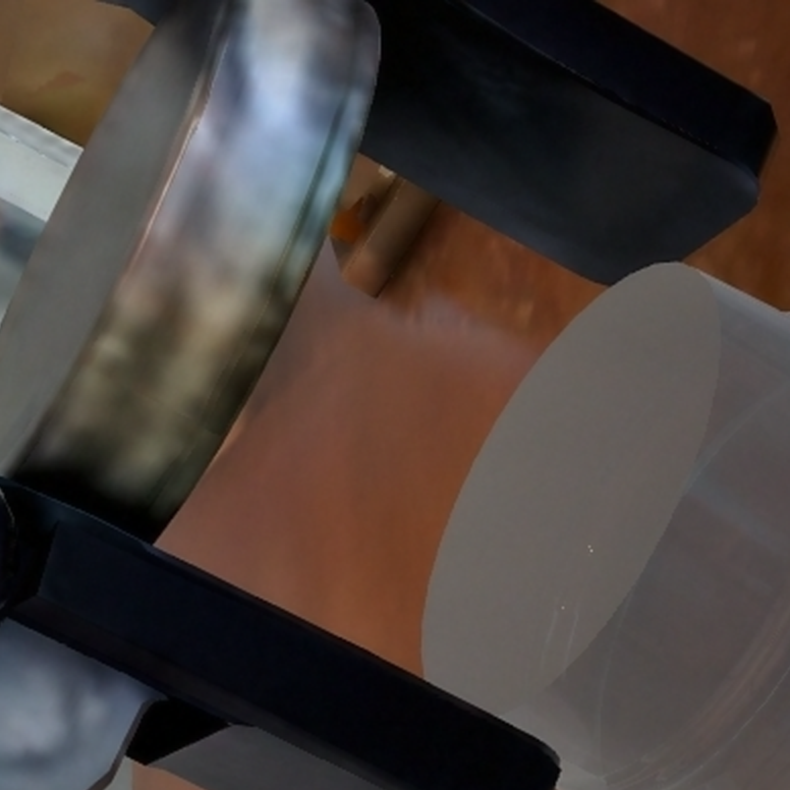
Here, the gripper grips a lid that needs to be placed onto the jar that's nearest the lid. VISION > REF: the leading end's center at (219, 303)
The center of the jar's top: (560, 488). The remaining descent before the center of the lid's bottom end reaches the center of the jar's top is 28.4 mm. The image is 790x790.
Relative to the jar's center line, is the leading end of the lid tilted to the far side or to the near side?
Near side
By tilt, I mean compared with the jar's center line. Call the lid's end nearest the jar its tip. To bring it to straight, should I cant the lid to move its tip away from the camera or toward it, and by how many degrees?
Tip away from the camera, 3°
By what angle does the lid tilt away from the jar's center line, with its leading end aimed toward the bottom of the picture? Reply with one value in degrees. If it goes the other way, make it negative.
-1
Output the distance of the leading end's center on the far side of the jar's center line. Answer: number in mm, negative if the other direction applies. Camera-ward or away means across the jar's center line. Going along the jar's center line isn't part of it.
0.6
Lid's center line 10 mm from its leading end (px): (91, 239)
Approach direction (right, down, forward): [0.87, 0.43, 0.25]
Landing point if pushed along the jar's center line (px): (559, 483)
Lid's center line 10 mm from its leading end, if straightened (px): (93, 237)
